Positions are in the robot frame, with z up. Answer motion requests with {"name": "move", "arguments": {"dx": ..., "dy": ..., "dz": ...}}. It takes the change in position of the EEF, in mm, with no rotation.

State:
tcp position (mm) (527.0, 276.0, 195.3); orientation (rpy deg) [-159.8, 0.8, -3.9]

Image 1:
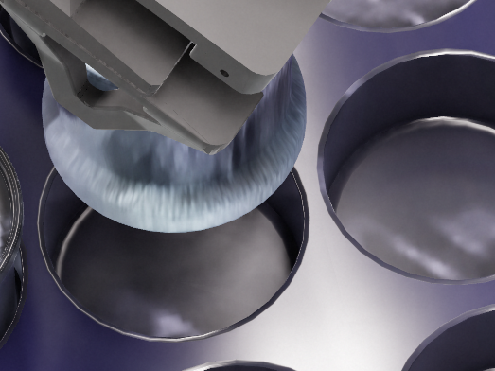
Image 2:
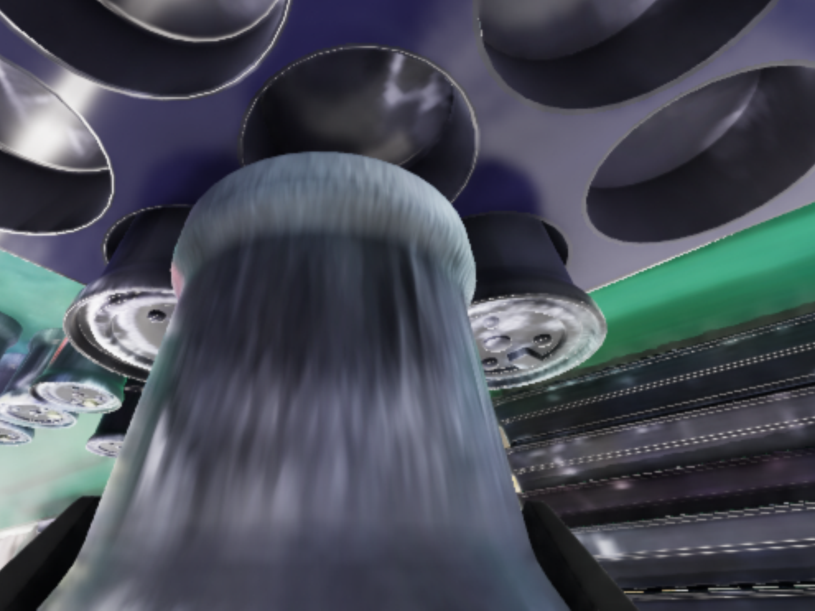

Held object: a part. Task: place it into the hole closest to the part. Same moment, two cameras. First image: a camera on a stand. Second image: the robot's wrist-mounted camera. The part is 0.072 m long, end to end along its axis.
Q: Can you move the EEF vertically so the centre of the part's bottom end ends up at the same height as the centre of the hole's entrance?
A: {"name": "move", "arguments": {"dx": 0.0, "dy": 0.0, "dz": -37.4}}
